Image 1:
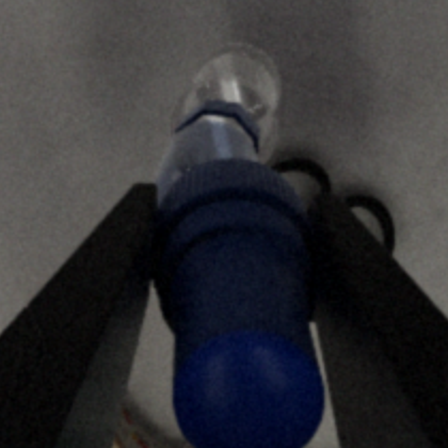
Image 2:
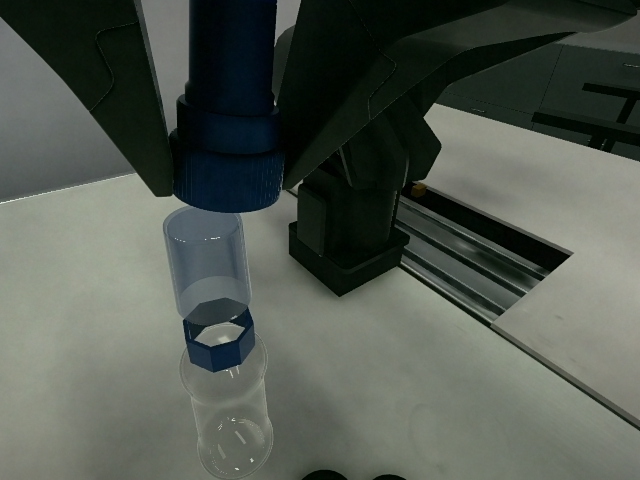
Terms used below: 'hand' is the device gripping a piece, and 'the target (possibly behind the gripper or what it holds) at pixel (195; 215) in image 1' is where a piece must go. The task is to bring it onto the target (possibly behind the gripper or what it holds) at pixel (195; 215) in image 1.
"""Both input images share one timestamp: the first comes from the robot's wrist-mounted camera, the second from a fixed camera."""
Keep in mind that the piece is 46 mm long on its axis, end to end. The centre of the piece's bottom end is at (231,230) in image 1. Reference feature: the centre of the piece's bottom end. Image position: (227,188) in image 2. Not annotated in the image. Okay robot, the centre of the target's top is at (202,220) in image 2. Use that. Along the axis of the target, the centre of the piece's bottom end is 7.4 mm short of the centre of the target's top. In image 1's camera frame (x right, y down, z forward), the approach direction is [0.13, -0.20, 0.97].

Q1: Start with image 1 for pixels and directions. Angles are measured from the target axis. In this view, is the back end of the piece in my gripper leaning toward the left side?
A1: No
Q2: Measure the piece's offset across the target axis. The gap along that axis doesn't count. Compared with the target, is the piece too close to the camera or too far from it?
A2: Too close
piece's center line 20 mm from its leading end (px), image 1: (237,288)
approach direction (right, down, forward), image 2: [-0.05, 0.82, 0.57]
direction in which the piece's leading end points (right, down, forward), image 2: [-0.16, 0.84, 0.51]
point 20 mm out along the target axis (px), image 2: (191,147)
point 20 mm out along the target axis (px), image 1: (179,265)
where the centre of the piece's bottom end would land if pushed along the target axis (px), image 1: (234,213)
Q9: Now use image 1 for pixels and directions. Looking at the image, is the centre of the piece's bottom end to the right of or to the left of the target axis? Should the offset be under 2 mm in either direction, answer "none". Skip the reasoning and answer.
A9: right
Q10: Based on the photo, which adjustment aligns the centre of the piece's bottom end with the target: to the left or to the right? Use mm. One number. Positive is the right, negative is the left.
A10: -7.2
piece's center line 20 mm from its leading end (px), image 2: (230,111)
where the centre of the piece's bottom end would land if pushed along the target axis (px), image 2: (229,212)
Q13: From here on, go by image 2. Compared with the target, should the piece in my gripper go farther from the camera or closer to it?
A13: It should go closer to the camera.
